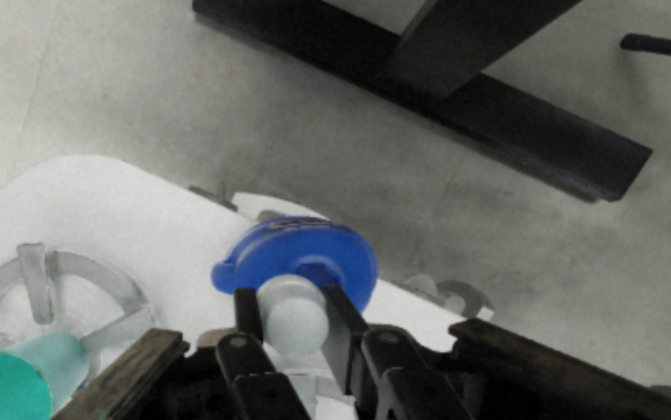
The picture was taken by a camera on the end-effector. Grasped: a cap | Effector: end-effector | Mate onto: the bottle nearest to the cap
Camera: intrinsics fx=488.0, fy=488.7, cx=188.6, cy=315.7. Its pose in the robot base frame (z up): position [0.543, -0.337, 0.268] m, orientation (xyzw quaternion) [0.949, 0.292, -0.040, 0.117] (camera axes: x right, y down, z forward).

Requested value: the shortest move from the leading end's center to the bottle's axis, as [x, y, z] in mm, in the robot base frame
[5.7, 10.5, 0.0]

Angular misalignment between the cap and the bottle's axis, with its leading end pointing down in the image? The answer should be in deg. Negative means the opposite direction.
-4

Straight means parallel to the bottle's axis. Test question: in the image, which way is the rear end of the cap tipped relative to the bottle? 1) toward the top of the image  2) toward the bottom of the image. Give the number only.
2

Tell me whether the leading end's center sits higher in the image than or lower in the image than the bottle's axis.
lower

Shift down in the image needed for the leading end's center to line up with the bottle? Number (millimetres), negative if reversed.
-6

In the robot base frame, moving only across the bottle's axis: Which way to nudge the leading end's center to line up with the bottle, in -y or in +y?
+y

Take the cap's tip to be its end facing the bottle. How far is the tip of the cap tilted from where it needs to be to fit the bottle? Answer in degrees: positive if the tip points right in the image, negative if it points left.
-5°

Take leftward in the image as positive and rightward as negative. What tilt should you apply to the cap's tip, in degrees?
-5°

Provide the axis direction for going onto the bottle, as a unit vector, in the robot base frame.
[0.00, 0.00, -1.00]

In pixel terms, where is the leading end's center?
(287, 309)

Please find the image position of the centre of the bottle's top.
(315, 290)

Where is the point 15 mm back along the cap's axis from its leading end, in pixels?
(293, 321)

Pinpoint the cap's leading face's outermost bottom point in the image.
(285, 343)

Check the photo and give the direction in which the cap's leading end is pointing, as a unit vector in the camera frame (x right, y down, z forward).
[0.06, -0.26, 0.96]

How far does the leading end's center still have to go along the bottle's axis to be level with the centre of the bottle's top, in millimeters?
Can't tell exactly from nearly end-on: about 2 to 21 mm. A look from the side would settle it.

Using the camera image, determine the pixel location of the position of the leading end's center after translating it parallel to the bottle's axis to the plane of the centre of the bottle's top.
(285, 304)

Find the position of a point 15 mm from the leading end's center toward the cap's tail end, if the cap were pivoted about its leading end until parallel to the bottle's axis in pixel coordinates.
(289, 318)

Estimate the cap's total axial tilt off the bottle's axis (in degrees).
6
